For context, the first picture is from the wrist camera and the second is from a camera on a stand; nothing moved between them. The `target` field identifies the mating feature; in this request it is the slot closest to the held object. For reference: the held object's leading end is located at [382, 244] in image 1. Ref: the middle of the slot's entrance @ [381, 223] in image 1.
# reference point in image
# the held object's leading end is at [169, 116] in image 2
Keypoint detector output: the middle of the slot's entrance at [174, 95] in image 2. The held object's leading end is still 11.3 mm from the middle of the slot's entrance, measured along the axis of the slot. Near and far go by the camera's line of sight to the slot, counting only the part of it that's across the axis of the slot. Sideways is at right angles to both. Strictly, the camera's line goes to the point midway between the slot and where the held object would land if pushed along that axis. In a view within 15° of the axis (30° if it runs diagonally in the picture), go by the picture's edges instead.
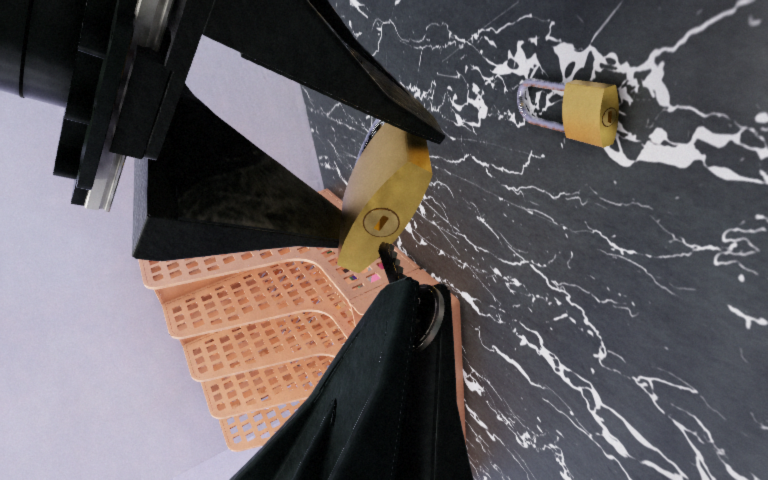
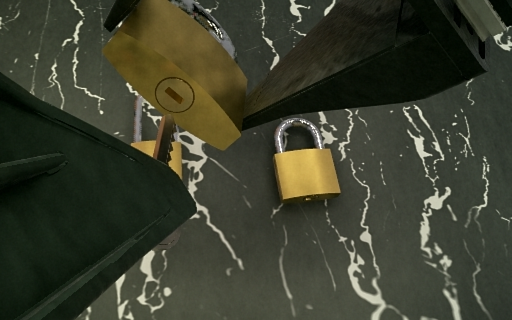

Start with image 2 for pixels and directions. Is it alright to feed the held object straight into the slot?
Not yet. Tilt the held object's back end 5° left and 11° to the near side, pivoting on its leading end. Roll it 10° counterclockwise, as seen from its back end. Then slide it straight in.
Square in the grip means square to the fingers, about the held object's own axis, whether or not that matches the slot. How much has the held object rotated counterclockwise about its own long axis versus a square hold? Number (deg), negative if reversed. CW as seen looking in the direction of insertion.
-7
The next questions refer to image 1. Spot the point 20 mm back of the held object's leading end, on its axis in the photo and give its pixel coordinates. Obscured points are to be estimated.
[399, 287]
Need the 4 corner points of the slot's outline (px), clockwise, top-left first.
[382, 214], [389, 217], [379, 231], [373, 228]
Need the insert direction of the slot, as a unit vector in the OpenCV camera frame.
[-0.02, -0.63, 0.77]
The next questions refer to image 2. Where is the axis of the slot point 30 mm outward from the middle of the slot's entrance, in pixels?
[154, 152]
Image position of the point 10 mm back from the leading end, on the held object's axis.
[164, 141]
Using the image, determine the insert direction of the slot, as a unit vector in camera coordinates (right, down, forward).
[0.03, -0.58, 0.82]
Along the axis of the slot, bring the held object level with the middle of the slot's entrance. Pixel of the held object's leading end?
[176, 96]
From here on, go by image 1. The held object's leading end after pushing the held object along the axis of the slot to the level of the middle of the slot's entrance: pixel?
[382, 222]
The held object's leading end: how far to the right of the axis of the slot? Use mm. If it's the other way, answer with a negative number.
0
